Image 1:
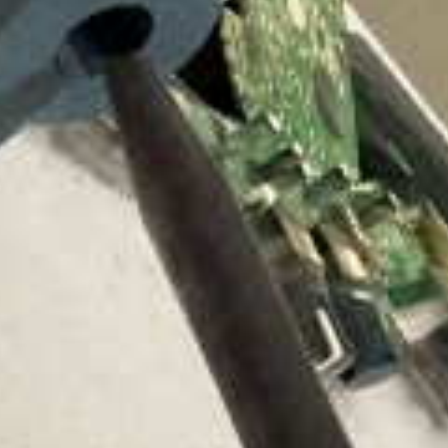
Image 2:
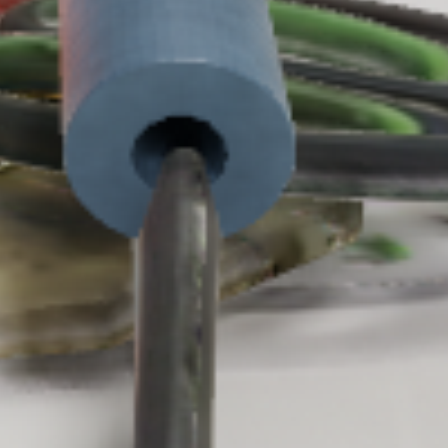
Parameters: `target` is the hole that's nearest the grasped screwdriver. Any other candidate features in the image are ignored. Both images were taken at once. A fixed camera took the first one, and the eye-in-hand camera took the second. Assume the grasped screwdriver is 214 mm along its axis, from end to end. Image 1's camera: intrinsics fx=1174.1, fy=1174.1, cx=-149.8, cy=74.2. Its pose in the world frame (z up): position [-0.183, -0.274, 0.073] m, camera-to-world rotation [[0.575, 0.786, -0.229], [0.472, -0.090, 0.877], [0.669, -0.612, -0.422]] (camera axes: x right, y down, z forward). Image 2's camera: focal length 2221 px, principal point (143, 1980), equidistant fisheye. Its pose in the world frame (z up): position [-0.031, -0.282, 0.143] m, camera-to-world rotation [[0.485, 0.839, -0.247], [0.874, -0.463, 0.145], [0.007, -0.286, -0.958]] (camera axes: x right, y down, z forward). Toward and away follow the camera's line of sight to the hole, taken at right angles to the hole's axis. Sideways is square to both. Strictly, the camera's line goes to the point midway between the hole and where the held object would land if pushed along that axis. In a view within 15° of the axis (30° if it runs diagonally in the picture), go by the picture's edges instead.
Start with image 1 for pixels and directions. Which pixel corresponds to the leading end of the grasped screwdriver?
(123, 62)
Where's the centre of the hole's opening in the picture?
(103, 42)
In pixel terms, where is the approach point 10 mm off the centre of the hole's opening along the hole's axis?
(164, 145)
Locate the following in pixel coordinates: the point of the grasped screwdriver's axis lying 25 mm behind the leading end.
(252, 374)
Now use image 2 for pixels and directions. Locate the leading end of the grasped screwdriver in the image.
(183, 161)
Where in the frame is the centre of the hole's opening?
(179, 154)
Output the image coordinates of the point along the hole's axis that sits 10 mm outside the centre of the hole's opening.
(185, 203)
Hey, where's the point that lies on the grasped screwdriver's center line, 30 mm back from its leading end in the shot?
(174, 355)
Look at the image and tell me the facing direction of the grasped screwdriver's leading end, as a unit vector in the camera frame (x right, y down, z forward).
[0.03, -0.98, 0.19]
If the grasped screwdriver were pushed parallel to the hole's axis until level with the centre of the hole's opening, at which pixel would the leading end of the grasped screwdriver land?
(182, 150)
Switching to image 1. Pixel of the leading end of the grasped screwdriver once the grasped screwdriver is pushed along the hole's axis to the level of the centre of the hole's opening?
(110, 40)
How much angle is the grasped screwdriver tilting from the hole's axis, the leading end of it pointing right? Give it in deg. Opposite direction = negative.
6.7
